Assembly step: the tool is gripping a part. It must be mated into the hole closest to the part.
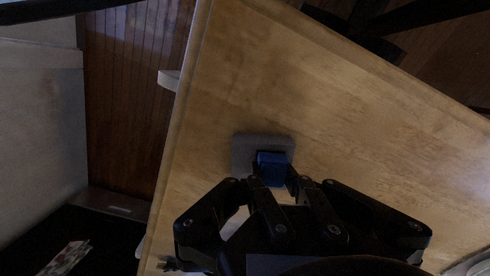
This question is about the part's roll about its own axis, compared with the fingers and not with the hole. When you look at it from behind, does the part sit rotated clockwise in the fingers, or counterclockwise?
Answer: clockwise

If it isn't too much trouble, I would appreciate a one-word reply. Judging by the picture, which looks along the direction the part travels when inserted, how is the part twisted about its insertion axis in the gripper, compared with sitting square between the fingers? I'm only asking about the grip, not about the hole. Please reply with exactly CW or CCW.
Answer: CW

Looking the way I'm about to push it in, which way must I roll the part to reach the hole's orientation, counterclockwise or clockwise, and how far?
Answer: Counterclockwise, 4°.

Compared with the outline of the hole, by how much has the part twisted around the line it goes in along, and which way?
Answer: Clockwise, 4°.

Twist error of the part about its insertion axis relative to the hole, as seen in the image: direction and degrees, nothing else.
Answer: clockwise 4°
